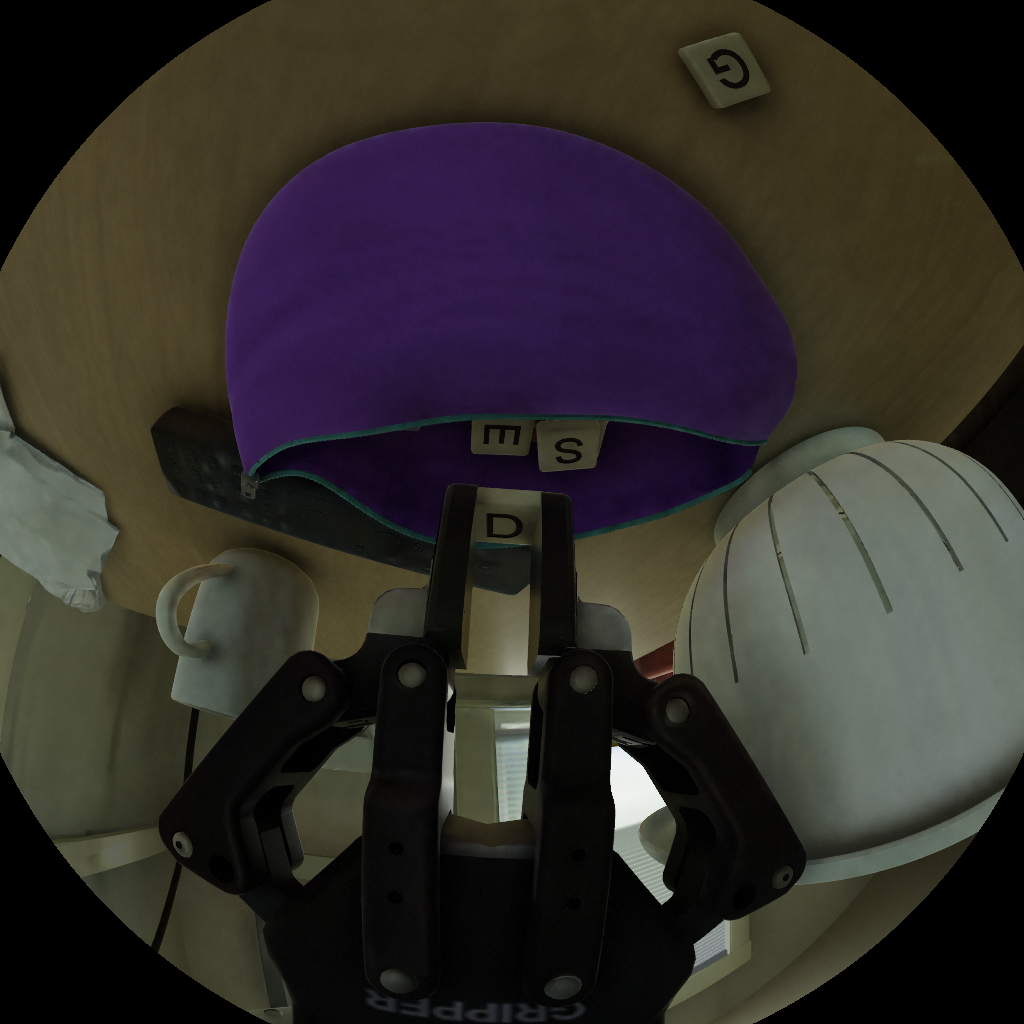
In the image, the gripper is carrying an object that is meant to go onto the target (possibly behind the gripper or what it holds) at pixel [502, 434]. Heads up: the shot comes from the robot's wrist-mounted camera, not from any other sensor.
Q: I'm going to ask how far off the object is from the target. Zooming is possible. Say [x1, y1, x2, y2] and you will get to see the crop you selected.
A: [370, 350, 610, 590]
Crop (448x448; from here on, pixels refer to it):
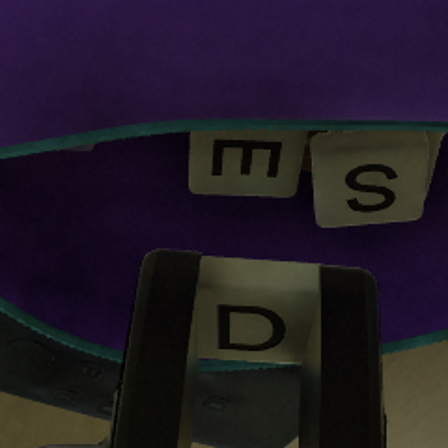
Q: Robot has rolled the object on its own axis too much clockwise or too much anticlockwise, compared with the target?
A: anticlockwise
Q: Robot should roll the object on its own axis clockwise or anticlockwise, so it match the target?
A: clockwise
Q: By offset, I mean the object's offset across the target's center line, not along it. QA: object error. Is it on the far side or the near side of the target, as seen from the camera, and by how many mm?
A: Near side, 1.6 mm
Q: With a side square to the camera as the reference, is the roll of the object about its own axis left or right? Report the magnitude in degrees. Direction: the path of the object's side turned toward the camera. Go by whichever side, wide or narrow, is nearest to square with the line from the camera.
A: right, 0.8°
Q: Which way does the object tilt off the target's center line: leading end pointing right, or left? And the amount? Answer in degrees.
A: right, 4.9°
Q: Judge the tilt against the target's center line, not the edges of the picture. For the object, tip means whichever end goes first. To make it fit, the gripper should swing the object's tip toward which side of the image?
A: Left
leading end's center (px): (254, 299)
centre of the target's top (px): (246, 158)
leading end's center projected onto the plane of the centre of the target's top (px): (247, 151)
